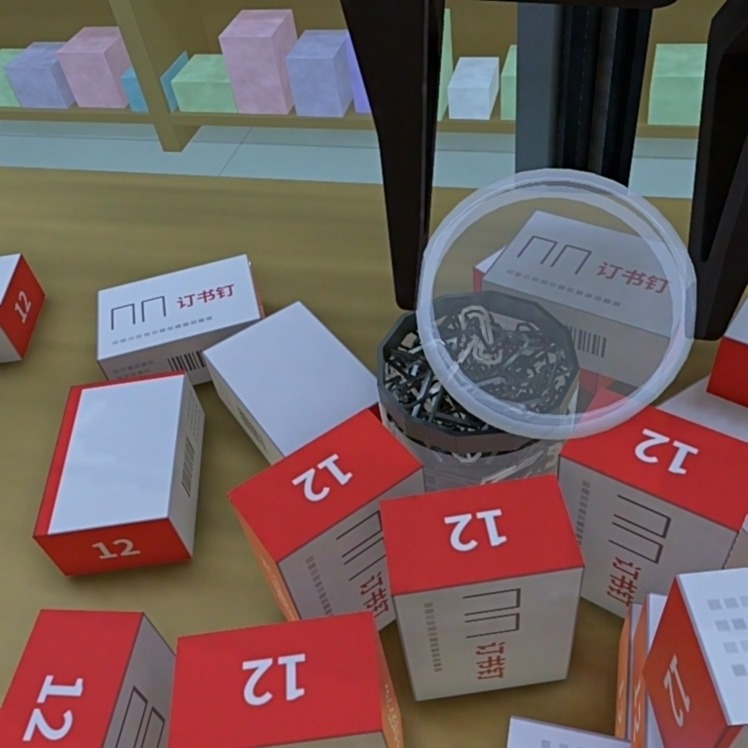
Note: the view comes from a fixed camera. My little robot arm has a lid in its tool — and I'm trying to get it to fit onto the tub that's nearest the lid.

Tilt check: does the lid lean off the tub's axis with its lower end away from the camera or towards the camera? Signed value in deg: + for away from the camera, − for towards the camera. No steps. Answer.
30

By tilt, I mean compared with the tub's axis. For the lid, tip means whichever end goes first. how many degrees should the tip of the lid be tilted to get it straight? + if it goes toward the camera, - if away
+30°

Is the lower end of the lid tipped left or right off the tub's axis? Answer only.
Left

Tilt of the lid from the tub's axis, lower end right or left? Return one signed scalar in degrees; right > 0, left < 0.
-4

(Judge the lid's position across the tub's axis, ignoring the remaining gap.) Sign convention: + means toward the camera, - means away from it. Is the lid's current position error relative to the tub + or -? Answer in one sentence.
The error is +.
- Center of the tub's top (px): (474, 357)
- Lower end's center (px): (549, 307)
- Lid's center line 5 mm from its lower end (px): (552, 300)
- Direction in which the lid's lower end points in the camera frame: [0.09, 0.22, 0.97]
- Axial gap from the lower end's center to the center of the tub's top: 24 mm
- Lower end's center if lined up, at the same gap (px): (471, 281)
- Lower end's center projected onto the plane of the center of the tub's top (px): (544, 384)
